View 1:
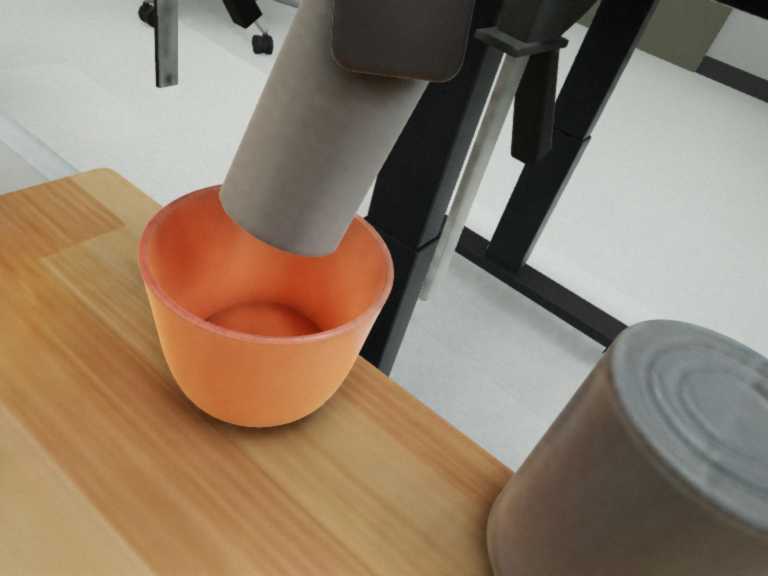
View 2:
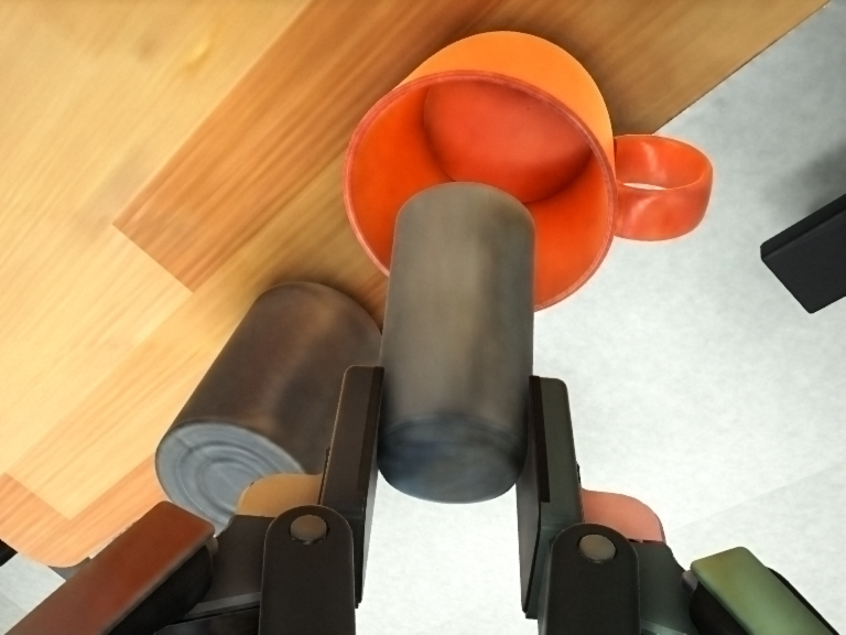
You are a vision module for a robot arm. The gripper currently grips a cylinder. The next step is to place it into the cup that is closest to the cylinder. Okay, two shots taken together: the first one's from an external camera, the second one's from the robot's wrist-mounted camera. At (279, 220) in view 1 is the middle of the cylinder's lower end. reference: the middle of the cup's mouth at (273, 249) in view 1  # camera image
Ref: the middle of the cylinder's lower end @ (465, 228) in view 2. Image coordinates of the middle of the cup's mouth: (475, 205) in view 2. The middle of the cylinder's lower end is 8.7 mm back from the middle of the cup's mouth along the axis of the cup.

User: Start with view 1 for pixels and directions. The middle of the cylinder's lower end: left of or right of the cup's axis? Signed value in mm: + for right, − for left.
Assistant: 1
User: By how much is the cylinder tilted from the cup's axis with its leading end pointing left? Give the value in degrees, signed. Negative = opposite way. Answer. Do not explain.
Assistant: 17
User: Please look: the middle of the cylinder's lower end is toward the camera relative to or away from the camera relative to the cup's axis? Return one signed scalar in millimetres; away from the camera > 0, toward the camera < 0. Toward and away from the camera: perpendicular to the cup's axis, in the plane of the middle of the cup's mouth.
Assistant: 0
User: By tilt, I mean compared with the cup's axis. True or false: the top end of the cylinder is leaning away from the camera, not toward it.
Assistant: True
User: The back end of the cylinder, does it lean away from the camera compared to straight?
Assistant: Yes
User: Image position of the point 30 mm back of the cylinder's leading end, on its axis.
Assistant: (340, 97)
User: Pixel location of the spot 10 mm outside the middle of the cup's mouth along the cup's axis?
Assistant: (278, 214)
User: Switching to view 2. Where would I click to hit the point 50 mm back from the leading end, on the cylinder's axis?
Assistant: (450, 448)
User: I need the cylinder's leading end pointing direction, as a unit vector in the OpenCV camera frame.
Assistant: [0.08, -0.81, 0.59]
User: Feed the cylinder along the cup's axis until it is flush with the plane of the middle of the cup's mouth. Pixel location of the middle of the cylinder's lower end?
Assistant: (474, 207)
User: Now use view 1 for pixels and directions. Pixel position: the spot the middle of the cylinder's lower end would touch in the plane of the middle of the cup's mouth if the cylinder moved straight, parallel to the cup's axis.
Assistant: (276, 250)
